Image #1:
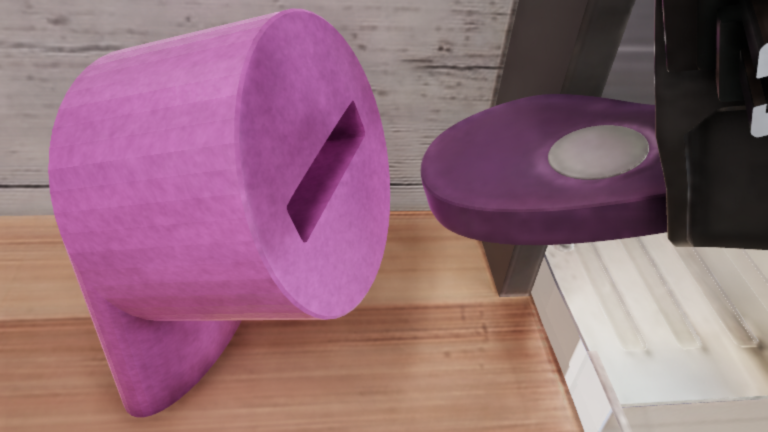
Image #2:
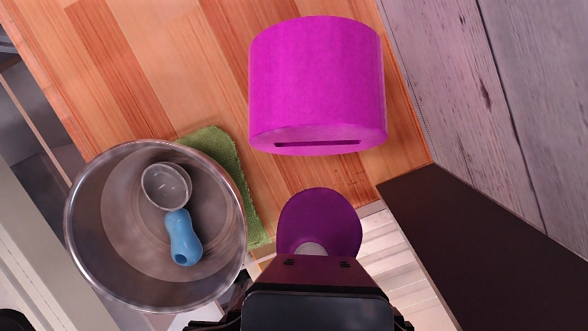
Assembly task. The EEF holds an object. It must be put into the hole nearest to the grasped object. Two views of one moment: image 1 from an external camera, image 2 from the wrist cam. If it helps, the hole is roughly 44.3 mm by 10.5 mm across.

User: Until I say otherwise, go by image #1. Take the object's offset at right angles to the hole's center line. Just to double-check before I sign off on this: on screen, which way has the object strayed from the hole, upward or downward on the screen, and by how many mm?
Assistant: Downward, 4 mm

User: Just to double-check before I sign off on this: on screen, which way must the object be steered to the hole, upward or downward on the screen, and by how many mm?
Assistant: Upward, 4 mm

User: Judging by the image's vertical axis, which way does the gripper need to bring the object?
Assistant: Up

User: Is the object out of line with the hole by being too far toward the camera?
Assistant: No

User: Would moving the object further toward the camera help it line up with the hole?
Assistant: Yes

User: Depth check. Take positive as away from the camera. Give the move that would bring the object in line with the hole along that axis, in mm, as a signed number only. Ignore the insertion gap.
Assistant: -3
